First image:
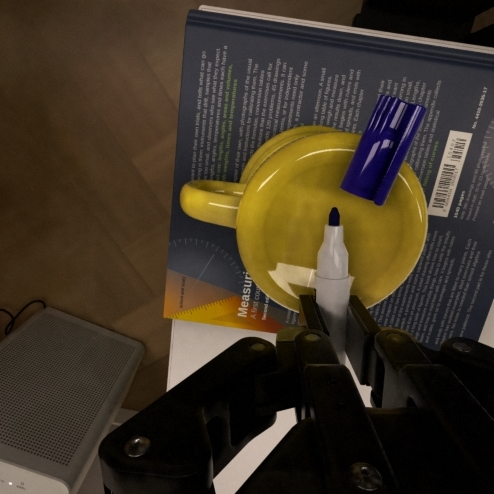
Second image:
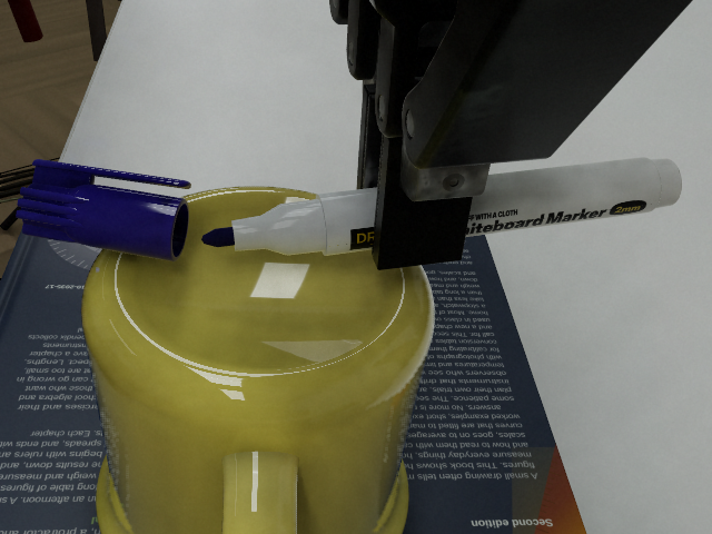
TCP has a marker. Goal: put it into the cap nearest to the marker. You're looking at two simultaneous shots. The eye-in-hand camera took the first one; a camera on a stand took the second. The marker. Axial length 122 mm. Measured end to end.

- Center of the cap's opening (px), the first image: (356, 194)
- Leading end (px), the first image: (334, 206)
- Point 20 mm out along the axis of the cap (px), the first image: (336, 238)
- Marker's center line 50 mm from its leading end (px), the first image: (330, 321)
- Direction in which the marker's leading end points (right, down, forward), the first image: [-0.01, -0.98, -0.22]
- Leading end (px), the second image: (201, 239)
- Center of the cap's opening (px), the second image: (180, 230)
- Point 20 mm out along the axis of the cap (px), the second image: (260, 244)
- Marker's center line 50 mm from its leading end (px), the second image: (406, 214)
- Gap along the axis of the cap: 7.2 mm
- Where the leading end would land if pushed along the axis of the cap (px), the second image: (170, 234)
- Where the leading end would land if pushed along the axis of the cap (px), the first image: (342, 189)
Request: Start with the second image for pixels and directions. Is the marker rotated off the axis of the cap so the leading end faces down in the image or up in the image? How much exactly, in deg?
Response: Down, 17.1°
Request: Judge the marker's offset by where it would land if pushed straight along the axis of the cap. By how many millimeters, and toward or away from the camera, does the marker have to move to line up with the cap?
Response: 8.4 mm away from the camera.
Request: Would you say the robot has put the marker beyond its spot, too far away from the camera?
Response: No
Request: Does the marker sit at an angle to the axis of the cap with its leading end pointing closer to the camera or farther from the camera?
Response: Closer
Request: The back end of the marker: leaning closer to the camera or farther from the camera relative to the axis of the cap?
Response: Farther
